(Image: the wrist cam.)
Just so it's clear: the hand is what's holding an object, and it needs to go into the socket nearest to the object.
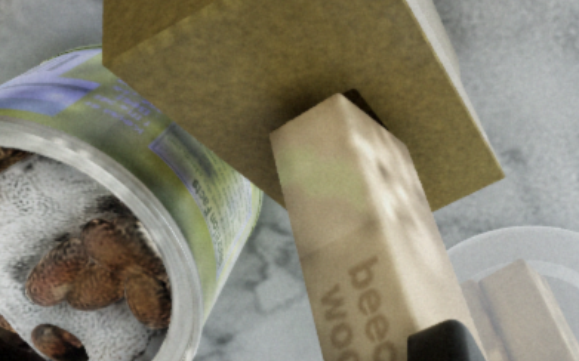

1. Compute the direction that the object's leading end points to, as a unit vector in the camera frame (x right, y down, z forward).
[-0.29, -0.79, 0.54]

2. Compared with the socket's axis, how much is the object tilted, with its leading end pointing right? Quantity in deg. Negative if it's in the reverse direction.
-1

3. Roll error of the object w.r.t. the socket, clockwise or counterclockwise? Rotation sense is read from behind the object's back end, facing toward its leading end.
Counterclockwise

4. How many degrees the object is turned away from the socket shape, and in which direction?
7° counterclockwise

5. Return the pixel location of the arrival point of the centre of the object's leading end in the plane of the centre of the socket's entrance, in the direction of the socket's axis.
[337, 126]

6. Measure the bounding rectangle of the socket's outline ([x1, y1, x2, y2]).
[268, 87, 413, 198]

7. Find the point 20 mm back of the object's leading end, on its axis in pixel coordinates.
[373, 239]

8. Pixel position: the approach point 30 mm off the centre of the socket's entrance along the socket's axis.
[388, 292]

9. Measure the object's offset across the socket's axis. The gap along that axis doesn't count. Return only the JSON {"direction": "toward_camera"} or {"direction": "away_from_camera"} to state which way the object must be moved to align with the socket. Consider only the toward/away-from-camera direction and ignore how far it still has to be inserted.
{"direction": "away_from_camera"}

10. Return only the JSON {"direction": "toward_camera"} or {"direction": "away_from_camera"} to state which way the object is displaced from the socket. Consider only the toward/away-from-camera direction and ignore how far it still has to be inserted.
{"direction": "toward_camera"}

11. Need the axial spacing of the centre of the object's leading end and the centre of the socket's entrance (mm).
3.0

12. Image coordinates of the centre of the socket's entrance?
[346, 148]

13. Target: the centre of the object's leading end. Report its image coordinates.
[341, 138]

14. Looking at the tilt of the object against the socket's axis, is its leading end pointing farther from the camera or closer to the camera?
Closer

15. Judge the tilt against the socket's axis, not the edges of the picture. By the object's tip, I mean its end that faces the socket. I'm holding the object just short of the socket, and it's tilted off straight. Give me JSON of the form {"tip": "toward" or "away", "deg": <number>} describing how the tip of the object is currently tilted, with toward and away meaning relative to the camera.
{"tip": "toward", "deg": 6}

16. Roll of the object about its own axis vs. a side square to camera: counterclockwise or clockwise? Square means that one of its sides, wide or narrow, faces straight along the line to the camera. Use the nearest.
Counterclockwise

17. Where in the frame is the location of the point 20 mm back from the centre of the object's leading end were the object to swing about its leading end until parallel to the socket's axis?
[369, 234]
